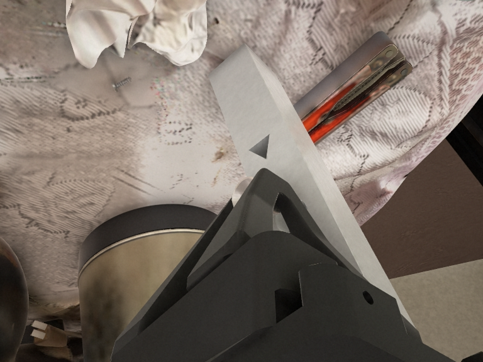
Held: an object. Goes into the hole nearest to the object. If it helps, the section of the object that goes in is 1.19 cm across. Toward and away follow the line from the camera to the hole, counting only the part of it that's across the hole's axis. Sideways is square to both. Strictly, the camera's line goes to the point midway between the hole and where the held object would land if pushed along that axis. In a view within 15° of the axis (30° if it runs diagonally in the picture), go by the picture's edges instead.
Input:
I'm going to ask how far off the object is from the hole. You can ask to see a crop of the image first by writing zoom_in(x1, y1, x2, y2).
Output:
zoom_in(230, 160, 330, 260)
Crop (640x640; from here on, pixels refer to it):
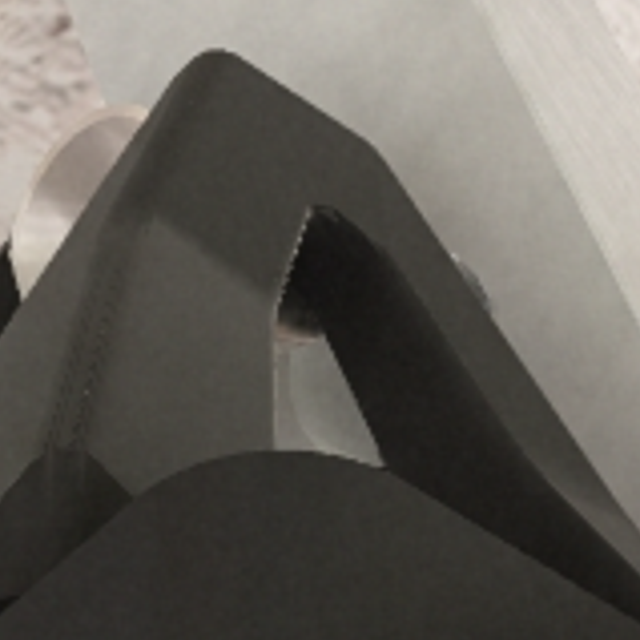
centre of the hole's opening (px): [388, 353]
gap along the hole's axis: 12.0 mm
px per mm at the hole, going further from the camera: 11.9
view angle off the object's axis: 47°
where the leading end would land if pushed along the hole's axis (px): [402, 366]
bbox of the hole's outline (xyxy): [288, 242, 493, 467]
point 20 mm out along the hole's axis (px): [223, 252]

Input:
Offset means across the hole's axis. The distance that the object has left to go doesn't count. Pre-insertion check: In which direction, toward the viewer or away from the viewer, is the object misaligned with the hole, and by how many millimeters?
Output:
Toward the viewer, 1.5 mm

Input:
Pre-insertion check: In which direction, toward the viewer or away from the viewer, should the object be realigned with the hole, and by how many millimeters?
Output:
Away from the viewer, 1.5 mm

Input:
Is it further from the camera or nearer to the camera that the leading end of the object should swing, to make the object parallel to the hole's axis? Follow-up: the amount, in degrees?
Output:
further, 7°

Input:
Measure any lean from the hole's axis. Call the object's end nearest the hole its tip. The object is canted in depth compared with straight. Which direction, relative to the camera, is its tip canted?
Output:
Toward the camera
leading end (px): [306, 308]
